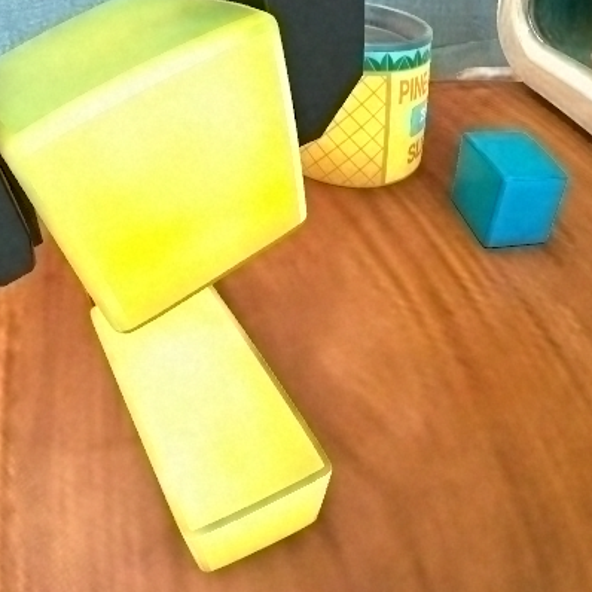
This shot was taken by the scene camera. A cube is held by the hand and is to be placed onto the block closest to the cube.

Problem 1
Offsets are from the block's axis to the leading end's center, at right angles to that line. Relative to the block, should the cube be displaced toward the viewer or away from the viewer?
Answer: Toward the viewer

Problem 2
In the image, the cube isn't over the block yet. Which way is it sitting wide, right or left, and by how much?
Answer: Right, 1.5 mm

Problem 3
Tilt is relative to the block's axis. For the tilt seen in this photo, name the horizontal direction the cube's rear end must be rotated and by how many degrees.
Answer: Right, 6°

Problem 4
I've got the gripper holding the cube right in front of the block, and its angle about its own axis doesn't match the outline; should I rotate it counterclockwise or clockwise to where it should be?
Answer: Rotate it 6° clockwise.

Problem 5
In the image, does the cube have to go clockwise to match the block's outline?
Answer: Yes.

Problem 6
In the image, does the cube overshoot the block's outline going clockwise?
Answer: No.

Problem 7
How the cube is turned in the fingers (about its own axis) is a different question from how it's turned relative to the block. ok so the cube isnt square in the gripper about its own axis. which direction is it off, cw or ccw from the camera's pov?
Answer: ccw

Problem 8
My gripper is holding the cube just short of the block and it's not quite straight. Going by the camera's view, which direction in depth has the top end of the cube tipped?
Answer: Toward the camera

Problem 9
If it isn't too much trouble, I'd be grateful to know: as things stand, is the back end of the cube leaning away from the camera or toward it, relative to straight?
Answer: Toward
